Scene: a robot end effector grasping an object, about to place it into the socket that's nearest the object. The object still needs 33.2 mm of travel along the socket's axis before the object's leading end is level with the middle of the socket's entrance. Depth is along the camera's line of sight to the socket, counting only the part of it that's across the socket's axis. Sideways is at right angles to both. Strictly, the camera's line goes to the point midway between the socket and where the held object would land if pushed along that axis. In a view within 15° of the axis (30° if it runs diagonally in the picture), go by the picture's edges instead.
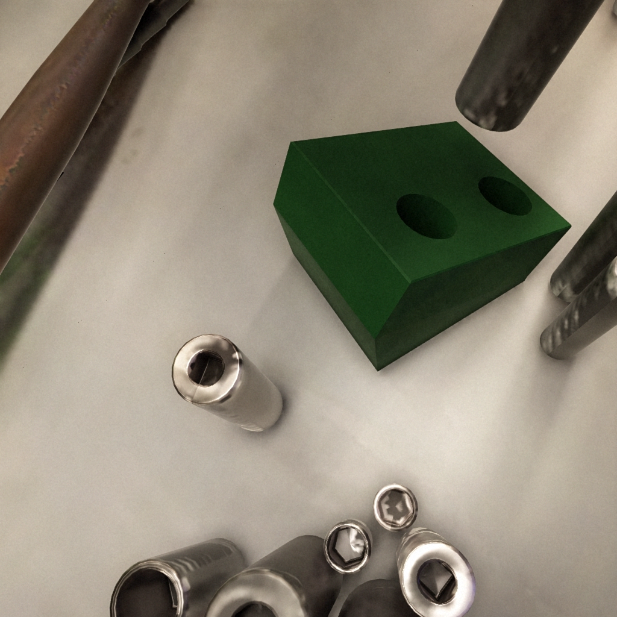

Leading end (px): (487, 108)
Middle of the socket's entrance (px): (427, 215)
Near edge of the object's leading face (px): (476, 127)
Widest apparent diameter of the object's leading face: 72 px
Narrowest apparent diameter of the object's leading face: 42 px
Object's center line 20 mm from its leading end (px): (535, 26)
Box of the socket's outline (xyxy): [396, 193, 457, 239]
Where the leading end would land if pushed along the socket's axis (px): (425, 214)
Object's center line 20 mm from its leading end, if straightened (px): (538, 20)
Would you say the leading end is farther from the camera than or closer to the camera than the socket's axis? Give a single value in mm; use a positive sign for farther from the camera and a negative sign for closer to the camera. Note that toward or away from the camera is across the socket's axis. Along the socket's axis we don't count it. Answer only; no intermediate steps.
0
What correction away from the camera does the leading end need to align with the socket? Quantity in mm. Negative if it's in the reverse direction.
0
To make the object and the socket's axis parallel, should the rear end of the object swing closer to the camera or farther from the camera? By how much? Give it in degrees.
Farther, 11 degrees
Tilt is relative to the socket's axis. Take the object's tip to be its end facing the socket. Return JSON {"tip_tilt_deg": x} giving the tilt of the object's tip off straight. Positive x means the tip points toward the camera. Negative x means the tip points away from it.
{"tip_tilt_deg": -11}
